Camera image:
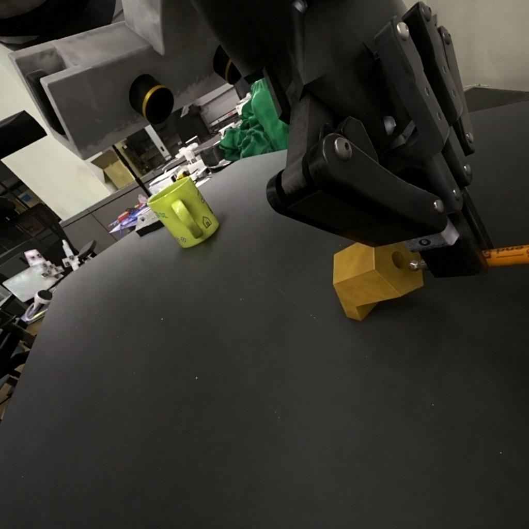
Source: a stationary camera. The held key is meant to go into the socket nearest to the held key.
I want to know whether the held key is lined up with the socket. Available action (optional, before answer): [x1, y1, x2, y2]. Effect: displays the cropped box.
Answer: [350, 210, 450, 310]
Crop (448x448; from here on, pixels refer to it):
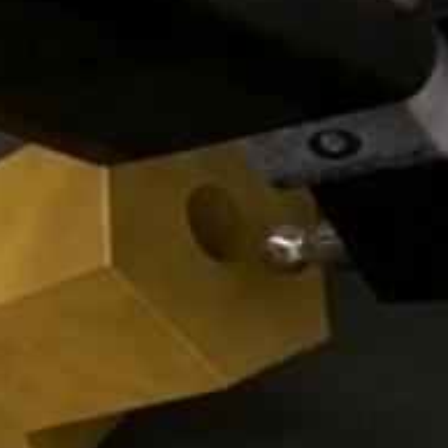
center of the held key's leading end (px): (267, 252)
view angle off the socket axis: 55 degrees
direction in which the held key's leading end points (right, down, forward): [-0.56, 0.12, 0.82]
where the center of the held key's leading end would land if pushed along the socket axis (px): (250, 258)
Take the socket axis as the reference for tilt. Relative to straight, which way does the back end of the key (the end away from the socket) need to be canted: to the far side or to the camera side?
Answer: Camera side
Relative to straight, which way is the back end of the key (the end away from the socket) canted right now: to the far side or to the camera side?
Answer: Far side
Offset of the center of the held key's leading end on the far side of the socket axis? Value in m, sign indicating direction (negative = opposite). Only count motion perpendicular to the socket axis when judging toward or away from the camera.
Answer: 0.003
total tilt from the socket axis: 14 degrees
